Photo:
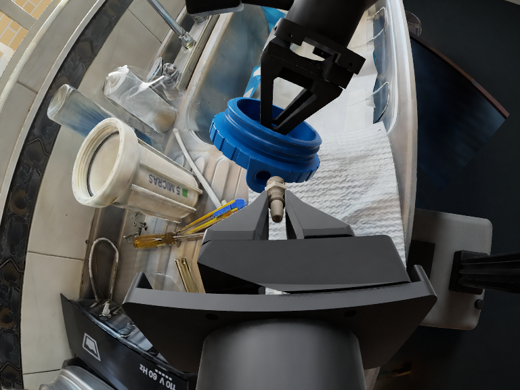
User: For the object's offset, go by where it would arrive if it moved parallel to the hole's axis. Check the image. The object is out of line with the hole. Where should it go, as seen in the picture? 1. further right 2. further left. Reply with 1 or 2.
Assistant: 2
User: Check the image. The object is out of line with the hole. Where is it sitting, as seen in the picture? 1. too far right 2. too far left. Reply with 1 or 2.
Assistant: 1
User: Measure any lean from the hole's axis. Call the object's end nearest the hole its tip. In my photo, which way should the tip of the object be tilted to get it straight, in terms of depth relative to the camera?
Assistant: Toward the camera
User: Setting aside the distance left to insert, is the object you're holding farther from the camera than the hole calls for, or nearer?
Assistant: Nearer
